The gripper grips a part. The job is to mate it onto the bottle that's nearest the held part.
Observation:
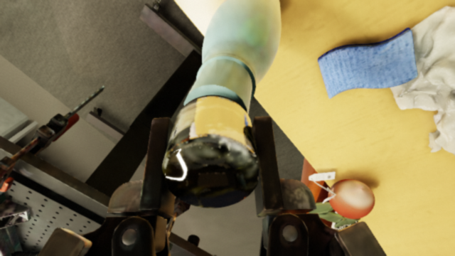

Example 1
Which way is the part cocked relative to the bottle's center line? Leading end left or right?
Left
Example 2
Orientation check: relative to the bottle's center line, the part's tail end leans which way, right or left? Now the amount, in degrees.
11° right
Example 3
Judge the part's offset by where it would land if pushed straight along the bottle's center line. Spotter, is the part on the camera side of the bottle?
No
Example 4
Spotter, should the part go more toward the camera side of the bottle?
Yes
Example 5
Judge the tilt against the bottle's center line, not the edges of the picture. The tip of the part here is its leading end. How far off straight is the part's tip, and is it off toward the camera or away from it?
7°, away from the camera
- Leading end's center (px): [213, 128]
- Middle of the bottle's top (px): [215, 114]
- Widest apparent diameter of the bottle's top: 66 px
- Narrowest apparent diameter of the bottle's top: 53 px
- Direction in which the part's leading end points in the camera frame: [-0.05, -0.56, 0.83]
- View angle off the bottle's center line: 36°
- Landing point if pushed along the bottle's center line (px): [214, 123]
